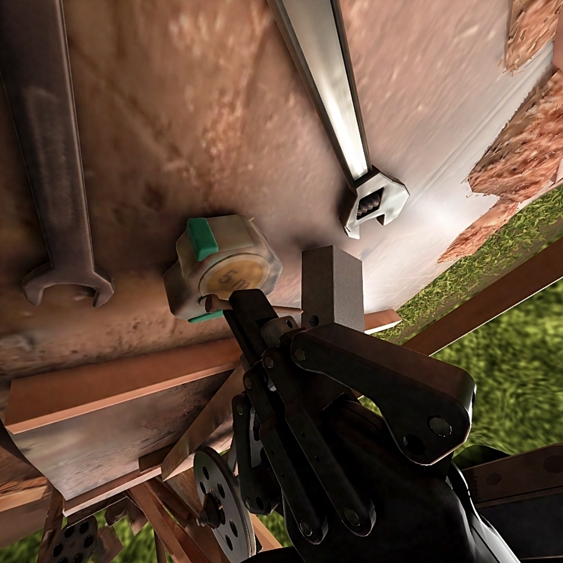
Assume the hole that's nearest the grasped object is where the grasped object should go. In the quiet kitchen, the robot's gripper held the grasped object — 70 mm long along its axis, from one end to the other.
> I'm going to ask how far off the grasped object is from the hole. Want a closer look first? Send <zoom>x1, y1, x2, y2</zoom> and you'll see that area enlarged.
<zoom>270, 250, 370, 350</zoom>
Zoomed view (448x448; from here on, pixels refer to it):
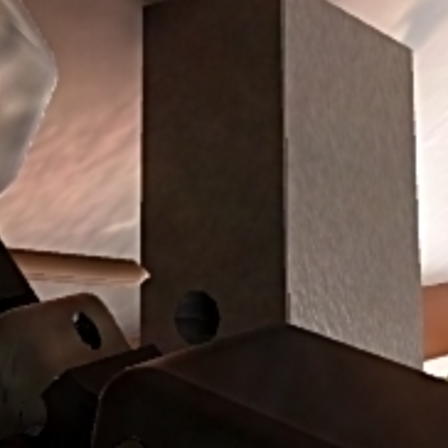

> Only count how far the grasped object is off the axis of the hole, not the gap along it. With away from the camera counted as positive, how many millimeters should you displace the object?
3 mm

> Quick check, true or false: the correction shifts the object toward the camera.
False

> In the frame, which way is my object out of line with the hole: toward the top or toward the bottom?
top

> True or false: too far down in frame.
False

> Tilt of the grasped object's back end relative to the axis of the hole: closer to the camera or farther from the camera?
Farther

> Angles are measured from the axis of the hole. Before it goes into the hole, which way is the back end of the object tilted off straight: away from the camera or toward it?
The back end is tilted 11° away from the camera.
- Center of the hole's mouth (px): (196, 318)
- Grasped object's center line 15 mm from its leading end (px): (79, 269)
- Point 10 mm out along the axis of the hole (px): (164, 316)
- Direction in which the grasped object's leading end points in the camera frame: [0.77, 0.14, 0.62]
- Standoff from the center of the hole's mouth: 19 mm
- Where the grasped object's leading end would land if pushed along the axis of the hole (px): (212, 281)
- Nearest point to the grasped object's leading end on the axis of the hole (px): (133, 315)
